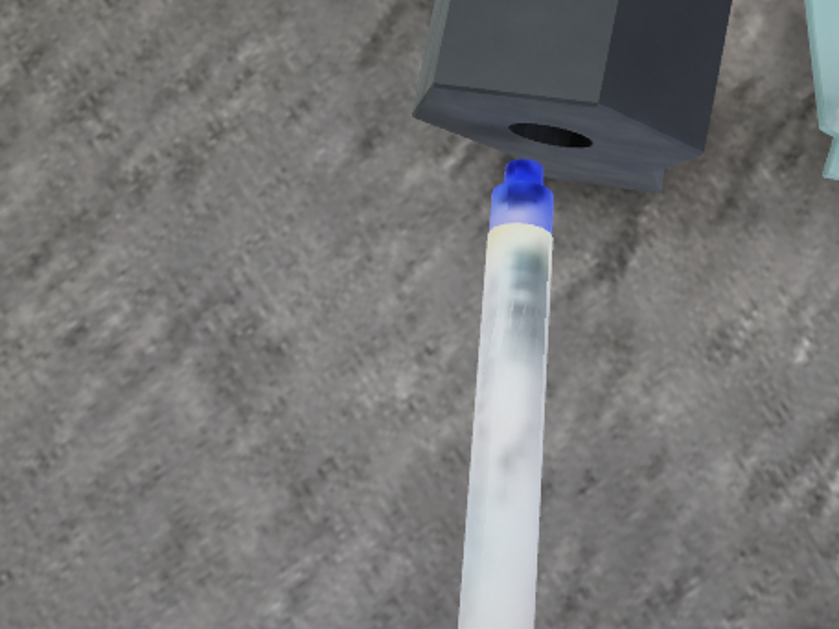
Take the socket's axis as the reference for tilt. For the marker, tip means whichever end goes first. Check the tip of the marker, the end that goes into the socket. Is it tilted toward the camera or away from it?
Away from it
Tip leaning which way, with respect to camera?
Away from the camera.
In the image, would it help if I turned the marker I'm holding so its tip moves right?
Yes
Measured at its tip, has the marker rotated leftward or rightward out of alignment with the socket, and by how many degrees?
Leftward, 7°
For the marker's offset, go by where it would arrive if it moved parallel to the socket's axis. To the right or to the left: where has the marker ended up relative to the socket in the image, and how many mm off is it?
To the left, 3.4 mm
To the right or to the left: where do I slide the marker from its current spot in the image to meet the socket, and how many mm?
To the right, 3.4 mm
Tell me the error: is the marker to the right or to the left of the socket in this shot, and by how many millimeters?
To the left, 3.4 millimeters
